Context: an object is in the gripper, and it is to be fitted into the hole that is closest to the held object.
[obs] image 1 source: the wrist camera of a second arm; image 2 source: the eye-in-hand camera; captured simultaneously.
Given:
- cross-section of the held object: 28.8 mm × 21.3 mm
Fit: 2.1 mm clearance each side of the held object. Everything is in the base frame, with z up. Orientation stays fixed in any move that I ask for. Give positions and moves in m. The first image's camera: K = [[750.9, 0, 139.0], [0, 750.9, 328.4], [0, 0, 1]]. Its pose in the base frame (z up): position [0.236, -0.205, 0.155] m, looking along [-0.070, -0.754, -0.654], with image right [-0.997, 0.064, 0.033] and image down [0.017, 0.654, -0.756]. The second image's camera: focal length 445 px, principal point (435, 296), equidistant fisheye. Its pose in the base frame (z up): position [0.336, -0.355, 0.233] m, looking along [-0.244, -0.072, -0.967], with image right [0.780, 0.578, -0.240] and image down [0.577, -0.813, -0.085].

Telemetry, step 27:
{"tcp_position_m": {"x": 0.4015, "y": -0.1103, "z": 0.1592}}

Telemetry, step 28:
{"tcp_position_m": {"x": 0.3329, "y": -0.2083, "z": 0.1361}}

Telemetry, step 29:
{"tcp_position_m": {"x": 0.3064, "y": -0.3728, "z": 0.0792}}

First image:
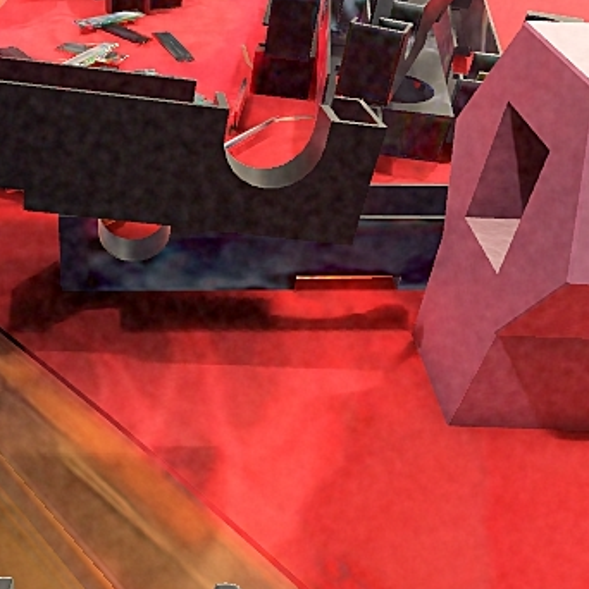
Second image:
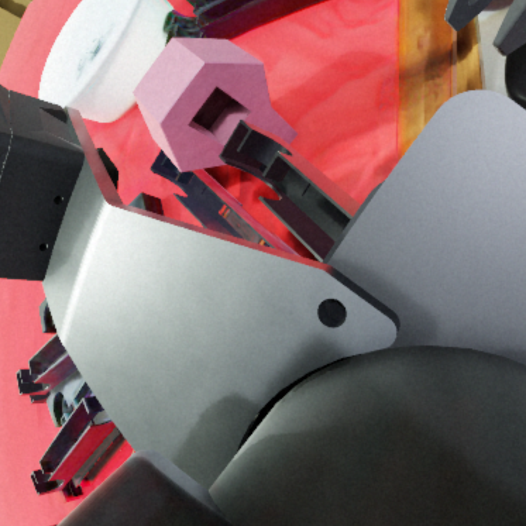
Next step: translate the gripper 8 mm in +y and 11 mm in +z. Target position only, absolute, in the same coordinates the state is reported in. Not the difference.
{"x": 0.3064, "y": -0.3648, "z": 0.0902}
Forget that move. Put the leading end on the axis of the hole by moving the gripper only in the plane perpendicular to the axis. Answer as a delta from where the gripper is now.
{"x": 0.0000, "y": 0.0005, "z": -0.0025}
